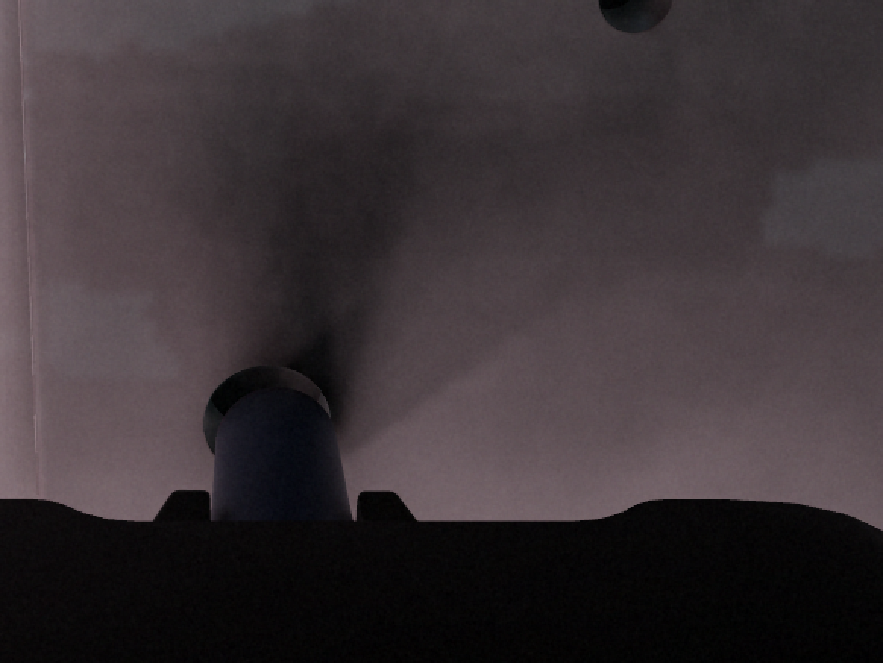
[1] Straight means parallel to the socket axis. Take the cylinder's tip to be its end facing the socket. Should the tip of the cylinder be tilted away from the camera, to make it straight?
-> No

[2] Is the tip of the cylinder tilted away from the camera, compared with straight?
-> Yes

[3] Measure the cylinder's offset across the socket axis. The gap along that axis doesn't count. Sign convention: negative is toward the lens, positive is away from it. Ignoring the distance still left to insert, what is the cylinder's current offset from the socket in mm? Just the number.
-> 1.6

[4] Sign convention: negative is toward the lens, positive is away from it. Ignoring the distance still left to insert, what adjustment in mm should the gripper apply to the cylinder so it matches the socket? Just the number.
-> -1.6

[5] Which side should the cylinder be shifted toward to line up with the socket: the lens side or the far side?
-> the lens side

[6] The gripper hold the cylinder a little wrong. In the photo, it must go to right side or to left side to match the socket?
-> Left side

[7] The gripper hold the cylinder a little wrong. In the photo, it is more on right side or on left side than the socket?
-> Right side

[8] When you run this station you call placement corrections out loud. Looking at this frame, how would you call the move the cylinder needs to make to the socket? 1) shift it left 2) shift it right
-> 1
